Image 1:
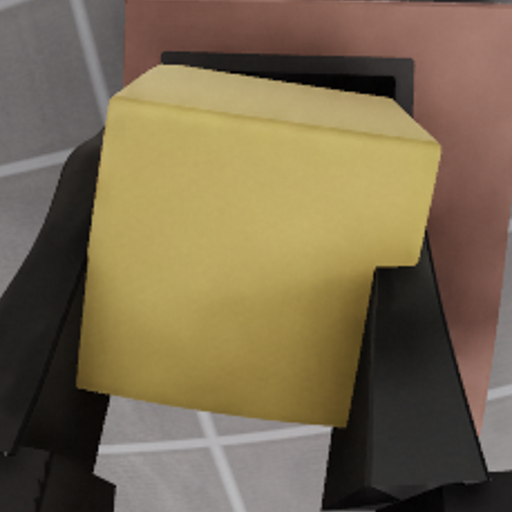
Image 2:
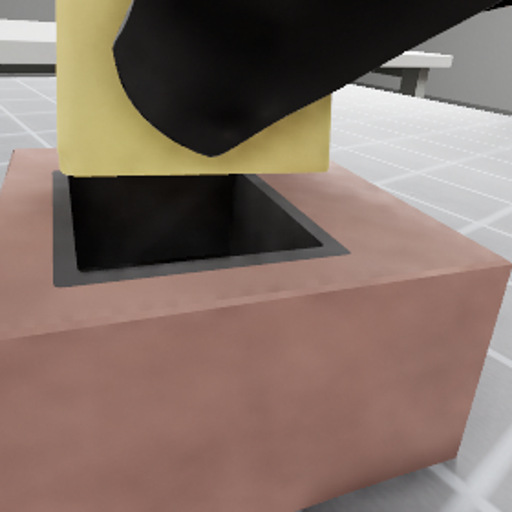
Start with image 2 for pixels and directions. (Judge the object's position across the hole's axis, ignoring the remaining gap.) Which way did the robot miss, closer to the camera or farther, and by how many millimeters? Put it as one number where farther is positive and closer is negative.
-1.6 mm
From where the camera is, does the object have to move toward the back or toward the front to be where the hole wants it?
back
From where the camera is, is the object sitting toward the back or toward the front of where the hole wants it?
front
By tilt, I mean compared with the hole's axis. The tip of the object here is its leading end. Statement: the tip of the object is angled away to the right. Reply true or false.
true
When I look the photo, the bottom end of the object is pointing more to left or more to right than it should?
right
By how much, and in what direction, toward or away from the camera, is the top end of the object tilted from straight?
11° away from the camera
